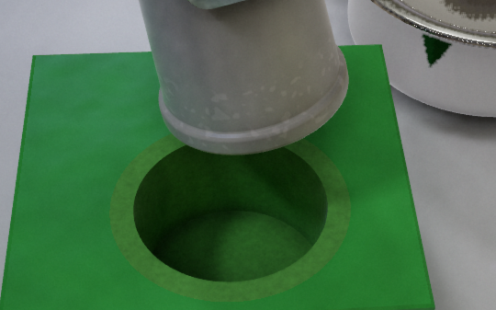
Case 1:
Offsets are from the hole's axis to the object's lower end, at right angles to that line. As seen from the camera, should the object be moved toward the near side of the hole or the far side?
near

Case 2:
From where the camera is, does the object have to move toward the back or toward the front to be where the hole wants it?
front

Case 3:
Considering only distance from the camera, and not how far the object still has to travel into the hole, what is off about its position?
It is too far from the camera

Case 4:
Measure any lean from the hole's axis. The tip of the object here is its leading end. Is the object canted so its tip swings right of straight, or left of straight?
Right

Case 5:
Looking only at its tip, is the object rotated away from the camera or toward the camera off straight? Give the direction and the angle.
Toward the camera, 6°

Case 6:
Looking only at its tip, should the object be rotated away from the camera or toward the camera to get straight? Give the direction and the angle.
Away from the camera, 6°

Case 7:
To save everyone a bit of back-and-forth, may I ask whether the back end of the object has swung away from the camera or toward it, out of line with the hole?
Away

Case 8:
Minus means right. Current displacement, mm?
-6.5 mm

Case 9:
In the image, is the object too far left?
No
